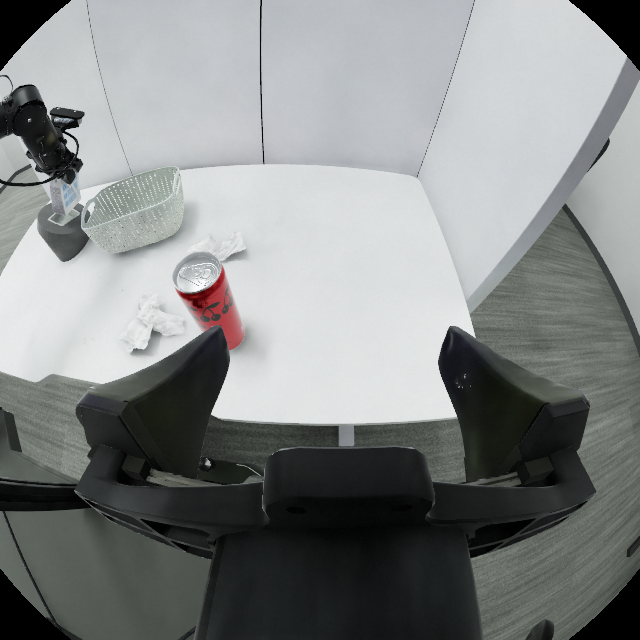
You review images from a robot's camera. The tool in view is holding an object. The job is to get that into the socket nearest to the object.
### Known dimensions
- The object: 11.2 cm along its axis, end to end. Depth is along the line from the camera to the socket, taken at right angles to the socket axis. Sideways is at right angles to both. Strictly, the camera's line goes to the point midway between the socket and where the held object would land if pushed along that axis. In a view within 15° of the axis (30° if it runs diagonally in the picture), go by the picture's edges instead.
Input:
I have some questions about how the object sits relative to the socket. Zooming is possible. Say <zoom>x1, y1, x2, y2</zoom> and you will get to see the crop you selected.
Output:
<zoom>10, 160, 110, 260</zoom>
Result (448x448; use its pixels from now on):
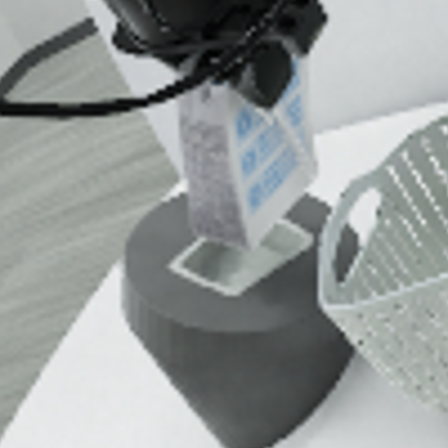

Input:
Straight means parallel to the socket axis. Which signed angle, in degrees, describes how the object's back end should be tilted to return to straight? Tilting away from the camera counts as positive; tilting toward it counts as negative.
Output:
+12°

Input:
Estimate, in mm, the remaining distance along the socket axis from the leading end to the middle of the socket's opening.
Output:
Hard to tell from this far: about 18 to 94 mm. A closer look would help.

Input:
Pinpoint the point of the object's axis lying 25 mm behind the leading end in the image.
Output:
[253, 170]

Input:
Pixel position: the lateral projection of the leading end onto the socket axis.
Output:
[250, 205]

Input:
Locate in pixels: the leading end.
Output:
[258, 206]

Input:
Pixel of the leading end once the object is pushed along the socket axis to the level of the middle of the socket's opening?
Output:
[251, 250]

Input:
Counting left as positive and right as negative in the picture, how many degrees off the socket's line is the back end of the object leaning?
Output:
14°

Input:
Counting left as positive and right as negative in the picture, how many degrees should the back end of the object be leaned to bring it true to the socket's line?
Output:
-14°

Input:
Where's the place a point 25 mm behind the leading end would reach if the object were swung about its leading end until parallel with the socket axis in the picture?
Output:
[265, 163]

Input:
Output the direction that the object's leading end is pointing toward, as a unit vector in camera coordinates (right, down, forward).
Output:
[-0.53, 0.42, 0.74]

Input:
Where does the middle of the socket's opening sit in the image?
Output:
[243, 250]
